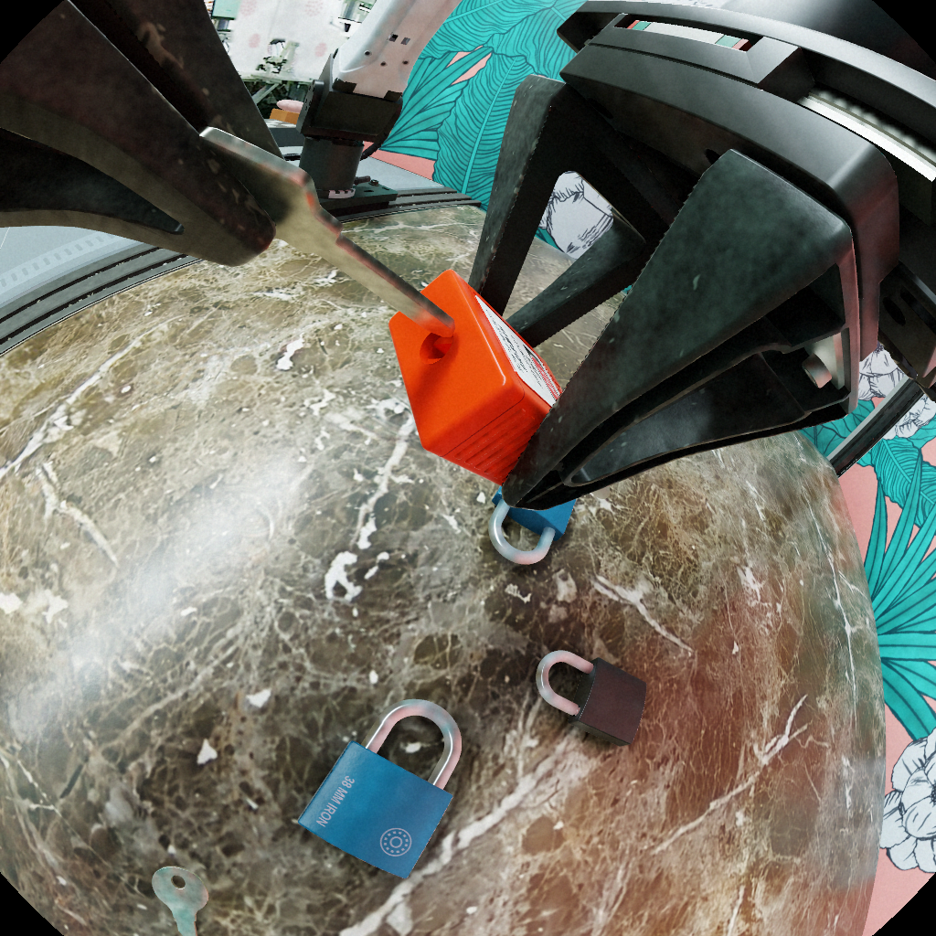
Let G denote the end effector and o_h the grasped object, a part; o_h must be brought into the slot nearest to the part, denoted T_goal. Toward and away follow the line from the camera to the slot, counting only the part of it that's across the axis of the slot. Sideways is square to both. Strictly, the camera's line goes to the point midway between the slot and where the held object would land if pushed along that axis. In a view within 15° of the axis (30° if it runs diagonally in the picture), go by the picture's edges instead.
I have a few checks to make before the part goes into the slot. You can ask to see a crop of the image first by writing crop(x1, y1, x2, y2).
crop(290, 180, 520, 410)
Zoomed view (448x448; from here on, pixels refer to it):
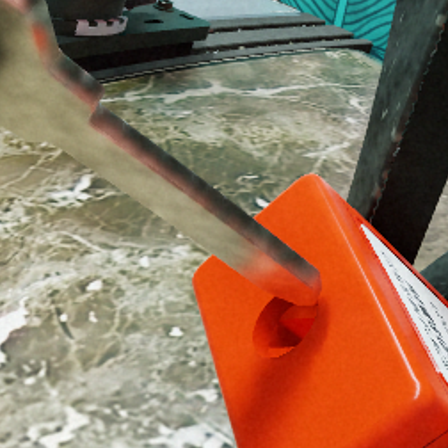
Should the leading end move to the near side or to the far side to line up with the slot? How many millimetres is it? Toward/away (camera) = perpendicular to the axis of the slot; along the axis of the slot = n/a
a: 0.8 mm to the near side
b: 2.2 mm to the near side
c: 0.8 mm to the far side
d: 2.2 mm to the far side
d
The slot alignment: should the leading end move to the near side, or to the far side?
Far side
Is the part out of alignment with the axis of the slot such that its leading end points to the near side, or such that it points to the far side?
Near side
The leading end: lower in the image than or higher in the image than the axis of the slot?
Higher
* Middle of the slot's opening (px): (284, 321)
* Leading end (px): (310, 296)
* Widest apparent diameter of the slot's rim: 83 px
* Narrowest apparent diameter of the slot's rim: 50 px
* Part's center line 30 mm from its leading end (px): (62, 114)
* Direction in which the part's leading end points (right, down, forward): [0.63, 0.32, 0.71]
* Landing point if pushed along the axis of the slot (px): (317, 301)
